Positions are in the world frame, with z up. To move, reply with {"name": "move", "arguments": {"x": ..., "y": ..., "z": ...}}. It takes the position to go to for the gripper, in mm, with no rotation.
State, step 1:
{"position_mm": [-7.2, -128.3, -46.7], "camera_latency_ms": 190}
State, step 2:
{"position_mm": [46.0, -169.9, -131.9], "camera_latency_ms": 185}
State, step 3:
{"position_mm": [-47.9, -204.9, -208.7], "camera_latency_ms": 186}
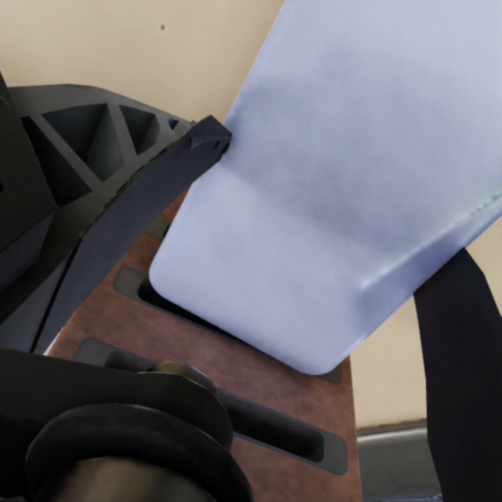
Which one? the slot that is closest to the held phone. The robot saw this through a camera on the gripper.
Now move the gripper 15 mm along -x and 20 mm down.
{"name": "move", "arguments": {"x": -62.9, "y": -204.9, "z": -228.7}}
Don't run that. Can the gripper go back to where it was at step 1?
{"name": "move", "arguments": {"x": -7.2, "y": -128.3, "z": -46.7}}
